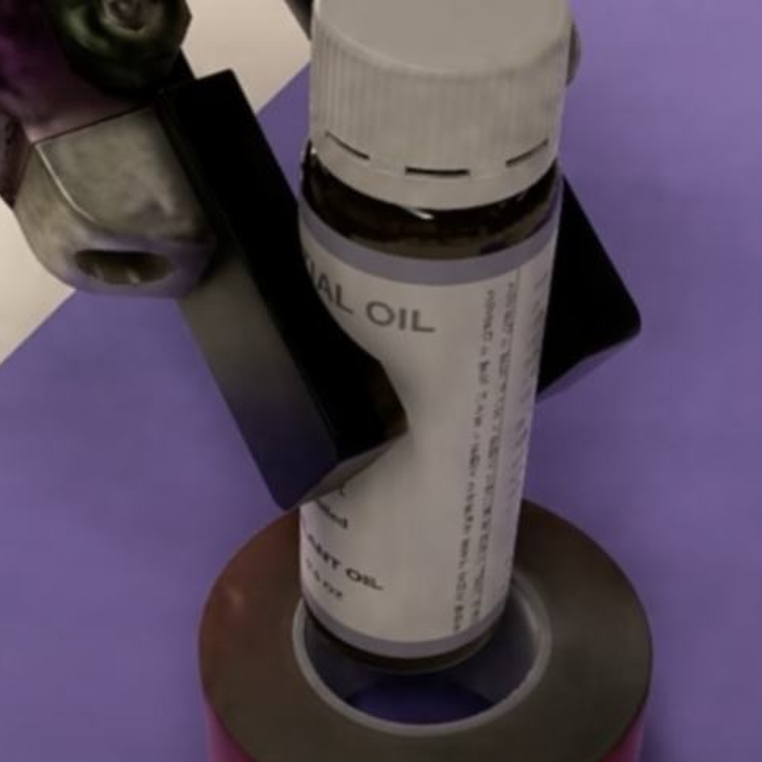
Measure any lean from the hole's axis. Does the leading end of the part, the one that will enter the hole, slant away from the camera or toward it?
away
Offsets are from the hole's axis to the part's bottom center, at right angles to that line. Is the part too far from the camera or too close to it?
Too far from the camera, by 3 mm.
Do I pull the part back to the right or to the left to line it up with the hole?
right
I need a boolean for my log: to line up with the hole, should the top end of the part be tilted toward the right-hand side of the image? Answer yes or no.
no
